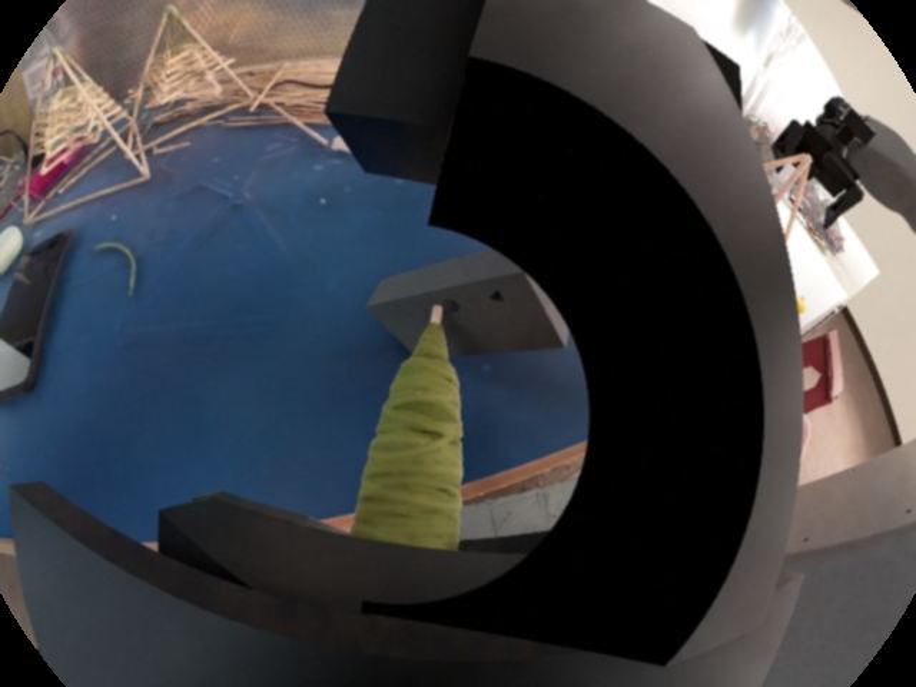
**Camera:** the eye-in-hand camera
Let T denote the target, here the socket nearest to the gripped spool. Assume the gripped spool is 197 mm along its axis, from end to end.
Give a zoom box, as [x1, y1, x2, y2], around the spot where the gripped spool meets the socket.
[340, 260, 490, 410]
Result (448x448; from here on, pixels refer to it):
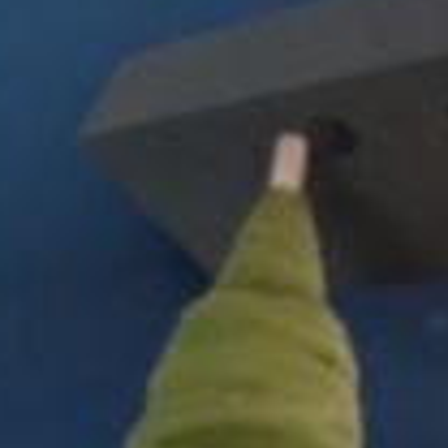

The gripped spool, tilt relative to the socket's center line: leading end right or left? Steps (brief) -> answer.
Leading end at (292, 140)
30 mm back along its center line: (264, 323)
If it were straight, that would be at (216, 310)
The difference has a component of 49.3 px right
At about 7.59 px/mm, that's 49.3 / 7.59 = 6.5 mm
Its rear end leans asin(6.5 / 30) = 13° that way, so its leading end points left
=> Left

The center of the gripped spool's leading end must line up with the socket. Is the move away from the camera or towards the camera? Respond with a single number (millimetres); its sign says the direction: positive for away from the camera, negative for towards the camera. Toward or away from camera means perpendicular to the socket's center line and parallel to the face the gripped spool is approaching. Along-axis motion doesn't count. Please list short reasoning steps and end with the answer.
Leading end at (292, 140), socket at (330, 135)
Gap along the axis ≈ 1.1 mm
Pushed straight in, it lands at (295, 135)
Its miss has a component of 14.2 px away from the camera
Scale that way ≈ 4.06 px/mm
Offset = 14.2 / 4.06 = 3.5 mm
=> -3.5

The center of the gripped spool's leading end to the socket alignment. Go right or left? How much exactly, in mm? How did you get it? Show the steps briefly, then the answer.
Leading end at (292, 140), socket at (330, 135)
Gap along the axis ≈ 1.1 mm
Pushed straight in, it lands at (295, 135)
Its miss has a component of 31.9 px left
Scale that way ≈ 6.88 px/mm
Offset = 31.9 / 6.88 = 4.6 mm
=> Right, 4.6 mm
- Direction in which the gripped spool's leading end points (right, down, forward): [0.09, -0.85, 0.51]
